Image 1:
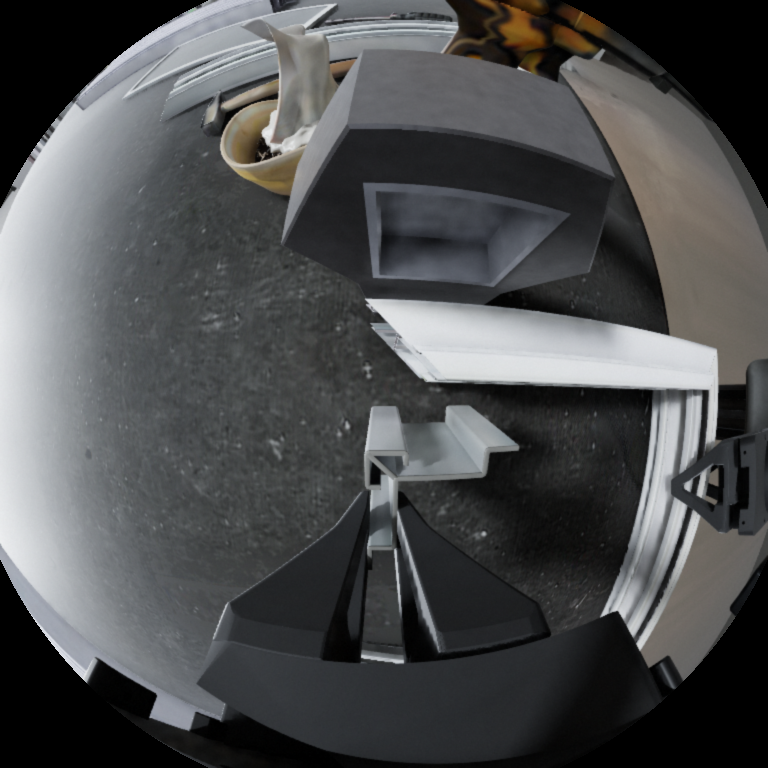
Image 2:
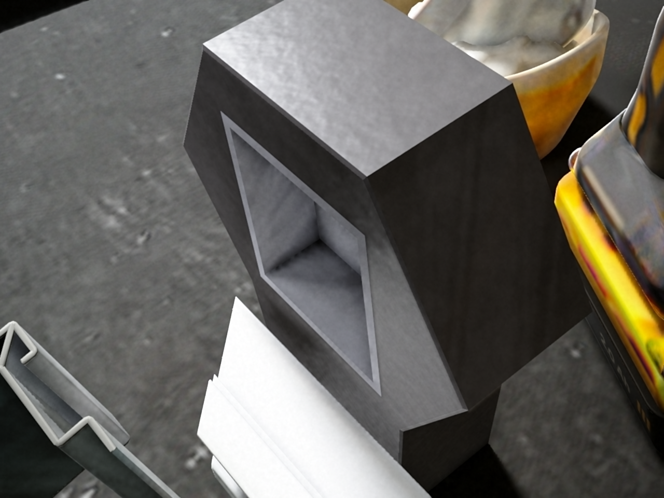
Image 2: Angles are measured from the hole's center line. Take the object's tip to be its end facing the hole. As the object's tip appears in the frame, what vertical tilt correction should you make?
Tip tilted down
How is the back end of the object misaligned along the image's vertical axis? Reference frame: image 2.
Tilted down
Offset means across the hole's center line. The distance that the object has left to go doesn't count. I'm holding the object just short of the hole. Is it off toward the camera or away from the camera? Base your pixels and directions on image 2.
It's off away from the camera.
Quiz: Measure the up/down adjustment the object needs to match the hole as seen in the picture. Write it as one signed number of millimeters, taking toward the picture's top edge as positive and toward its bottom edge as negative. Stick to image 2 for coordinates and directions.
+8.2 mm
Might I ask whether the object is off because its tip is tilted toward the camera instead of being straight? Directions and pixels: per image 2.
Yes
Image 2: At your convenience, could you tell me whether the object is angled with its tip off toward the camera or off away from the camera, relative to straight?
Toward
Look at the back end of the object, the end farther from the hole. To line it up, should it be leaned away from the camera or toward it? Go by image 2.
Toward it
